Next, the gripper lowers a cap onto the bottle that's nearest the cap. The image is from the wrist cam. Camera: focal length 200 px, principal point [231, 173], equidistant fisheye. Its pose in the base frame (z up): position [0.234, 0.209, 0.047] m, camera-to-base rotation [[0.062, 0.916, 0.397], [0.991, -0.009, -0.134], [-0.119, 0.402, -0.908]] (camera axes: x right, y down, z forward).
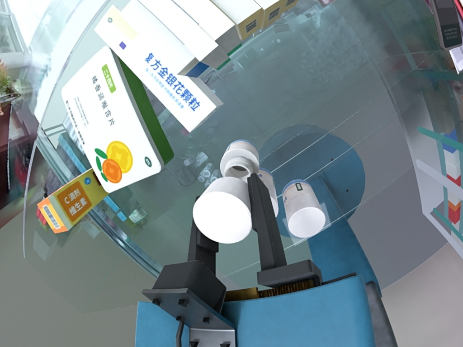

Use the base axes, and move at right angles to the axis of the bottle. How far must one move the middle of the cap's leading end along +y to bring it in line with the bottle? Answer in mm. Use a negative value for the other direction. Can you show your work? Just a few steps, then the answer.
Move right ≈ 0.7 mm, along [0.25, 0.97, 0.00]
Move to the far side ≈ -2.9 mm, along [0.97, -0.25, 0.00]
y: 0.7 × 0.97 + -2.9 × -0.25 = 1.4 mm
=> 1.4
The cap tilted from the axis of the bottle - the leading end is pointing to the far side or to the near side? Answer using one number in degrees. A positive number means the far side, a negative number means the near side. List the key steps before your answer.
If it were straight, the cap would be seen about 33° from end-on
It's seen about 32° from end-on
Its tail end leans 33 - 32 = 1° to the near side, so its leading end points to the far side
=> 1
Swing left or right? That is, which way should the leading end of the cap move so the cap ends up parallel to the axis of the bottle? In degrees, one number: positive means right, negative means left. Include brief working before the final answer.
Leading end at [231, 201]
20 mm back along its center line: [223, 215]
If it were straight, that would be at [227, 216]
The difference has a component of 3.9 px left
At about 1.49 px/mm, that's 3.9 / 1.49 = 2.6 mm
Its tail end leans asin(2.6 / 20) = 7° that way, so its leading end points right
=> -7
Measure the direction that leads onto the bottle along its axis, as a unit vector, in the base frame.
[0.00, 0.00, -1.00]
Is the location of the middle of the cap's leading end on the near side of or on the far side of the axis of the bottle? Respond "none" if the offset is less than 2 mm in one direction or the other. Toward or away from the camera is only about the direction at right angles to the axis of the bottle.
far side
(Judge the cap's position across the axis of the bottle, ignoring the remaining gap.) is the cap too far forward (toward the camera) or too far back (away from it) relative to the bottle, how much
too far back, 2.9 mm
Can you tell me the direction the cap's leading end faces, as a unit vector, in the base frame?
[0.06, 0.12, -0.99]
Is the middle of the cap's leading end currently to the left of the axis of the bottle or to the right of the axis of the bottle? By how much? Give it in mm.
left, 0.7 mm
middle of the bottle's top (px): [237, 177]
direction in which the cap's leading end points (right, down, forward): [0.24, -0.34, 0.91]
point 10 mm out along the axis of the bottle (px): [236, 182]
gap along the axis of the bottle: 37.6 mm
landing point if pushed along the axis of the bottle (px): [236, 179]
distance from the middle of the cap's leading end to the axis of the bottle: 2.9 mm
